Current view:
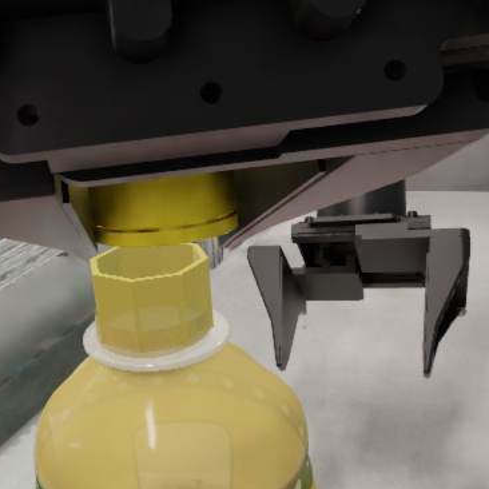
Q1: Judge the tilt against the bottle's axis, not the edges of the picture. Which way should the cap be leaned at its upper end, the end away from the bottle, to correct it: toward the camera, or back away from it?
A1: Toward the camera

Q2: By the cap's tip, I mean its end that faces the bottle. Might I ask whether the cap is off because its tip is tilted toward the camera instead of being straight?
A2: Yes

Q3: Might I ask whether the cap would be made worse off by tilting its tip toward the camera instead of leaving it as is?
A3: Yes

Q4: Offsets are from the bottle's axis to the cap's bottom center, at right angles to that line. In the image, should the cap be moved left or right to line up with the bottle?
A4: Left

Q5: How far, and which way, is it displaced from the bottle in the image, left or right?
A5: 4 mm right

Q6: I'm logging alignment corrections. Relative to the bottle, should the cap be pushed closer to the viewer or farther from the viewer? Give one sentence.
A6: It should be pushed closer to the viewer.

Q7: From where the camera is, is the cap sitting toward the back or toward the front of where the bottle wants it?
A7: back

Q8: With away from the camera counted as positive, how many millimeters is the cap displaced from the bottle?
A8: 4 mm
